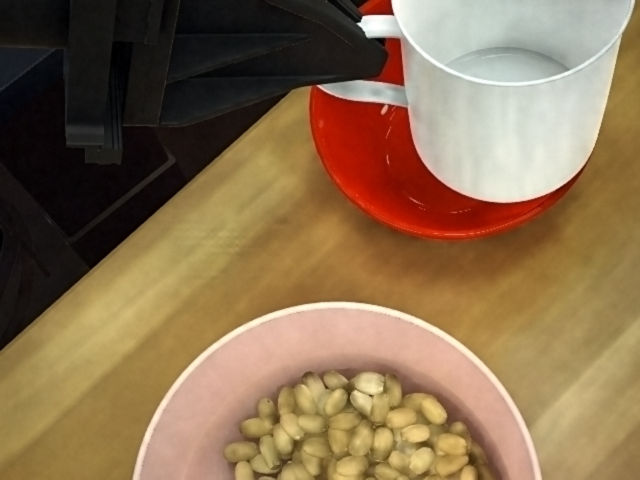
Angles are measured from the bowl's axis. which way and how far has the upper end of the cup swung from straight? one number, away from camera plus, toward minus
+6°
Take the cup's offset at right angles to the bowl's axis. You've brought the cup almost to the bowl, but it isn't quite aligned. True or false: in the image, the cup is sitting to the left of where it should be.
False
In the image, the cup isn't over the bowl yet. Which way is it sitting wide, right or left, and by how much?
Right, 19.3 mm
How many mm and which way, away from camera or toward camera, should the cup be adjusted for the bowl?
13.1 mm away from the camera.
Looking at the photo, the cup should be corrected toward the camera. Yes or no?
No
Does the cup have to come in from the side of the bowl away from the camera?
No
